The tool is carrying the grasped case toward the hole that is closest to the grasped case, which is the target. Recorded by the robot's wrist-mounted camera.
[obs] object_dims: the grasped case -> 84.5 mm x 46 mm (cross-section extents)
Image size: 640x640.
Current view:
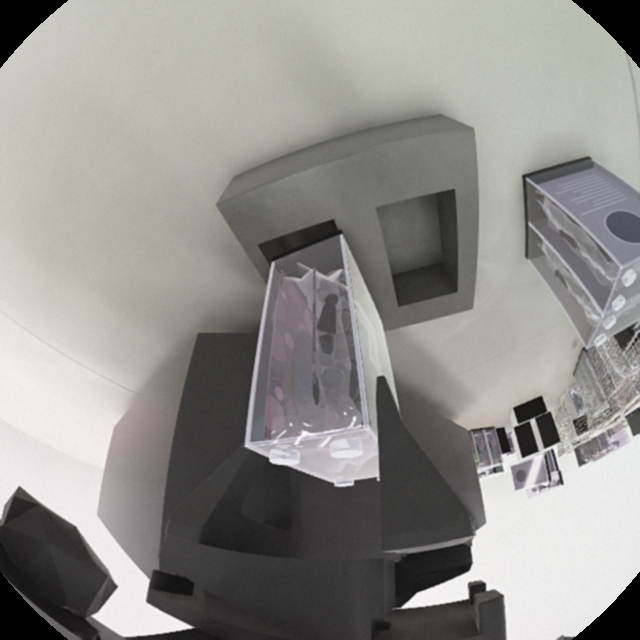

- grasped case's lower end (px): (333, 291)
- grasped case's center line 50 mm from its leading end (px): (337, 349)
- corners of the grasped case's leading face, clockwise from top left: (272, 257), (341, 229), (381, 319), (326, 335)
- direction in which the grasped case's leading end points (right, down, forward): [-0.02, -0.73, 0.68]
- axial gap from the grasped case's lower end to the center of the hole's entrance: 2.9 mm
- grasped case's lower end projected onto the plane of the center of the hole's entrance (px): (332, 288)
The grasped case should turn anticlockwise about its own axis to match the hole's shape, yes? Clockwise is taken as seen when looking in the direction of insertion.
no
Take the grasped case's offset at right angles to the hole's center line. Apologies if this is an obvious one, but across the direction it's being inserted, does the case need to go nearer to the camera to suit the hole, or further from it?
nearer
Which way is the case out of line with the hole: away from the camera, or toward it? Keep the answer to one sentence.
It is out of line away from the camera.
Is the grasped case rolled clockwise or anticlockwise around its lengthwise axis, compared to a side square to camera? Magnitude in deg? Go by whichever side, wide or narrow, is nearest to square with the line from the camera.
anticlockwise, 19°
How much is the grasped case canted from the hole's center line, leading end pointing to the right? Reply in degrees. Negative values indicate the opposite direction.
0
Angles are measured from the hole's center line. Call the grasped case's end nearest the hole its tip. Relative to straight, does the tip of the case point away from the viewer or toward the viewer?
away
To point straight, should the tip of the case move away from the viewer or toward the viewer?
toward
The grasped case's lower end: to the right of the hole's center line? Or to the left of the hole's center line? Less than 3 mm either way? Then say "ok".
right
